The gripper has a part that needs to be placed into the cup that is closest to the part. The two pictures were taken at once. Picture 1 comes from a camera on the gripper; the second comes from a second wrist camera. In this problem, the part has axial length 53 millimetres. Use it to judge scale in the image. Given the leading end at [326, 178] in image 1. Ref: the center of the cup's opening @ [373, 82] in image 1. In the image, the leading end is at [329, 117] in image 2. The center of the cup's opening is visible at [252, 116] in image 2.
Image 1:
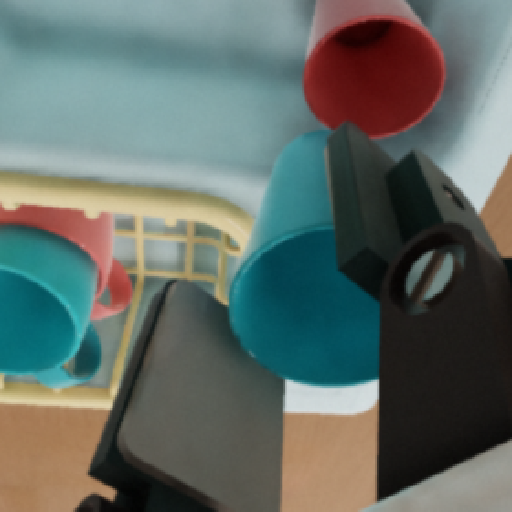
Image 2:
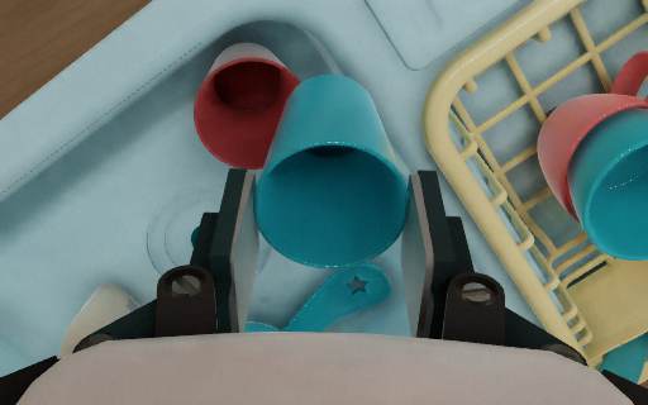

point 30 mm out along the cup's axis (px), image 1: [388, 146]
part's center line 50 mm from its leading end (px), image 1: [334, 301]
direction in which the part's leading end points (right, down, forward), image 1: [0.00, -0.43, 0.90]
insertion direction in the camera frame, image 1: [-0.02, -0.62, 0.79]
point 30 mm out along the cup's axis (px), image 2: [257, 145]
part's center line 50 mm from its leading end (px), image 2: [331, 202]
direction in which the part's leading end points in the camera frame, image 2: [0.00, -0.57, 0.82]
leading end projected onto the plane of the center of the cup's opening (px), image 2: [321, 101]
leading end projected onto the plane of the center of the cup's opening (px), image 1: [323, 140]
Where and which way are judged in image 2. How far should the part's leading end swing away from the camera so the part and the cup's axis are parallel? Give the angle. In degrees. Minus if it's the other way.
6.9
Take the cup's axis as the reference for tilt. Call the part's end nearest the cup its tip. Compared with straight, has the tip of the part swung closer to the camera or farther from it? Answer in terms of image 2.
closer
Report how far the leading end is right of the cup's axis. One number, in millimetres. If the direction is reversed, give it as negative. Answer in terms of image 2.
25.1
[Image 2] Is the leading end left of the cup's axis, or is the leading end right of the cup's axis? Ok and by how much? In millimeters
right, 25.1 mm
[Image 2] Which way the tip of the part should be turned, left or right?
It should be turned to the left.
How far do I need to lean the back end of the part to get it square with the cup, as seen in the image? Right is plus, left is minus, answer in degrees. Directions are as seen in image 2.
10.4°
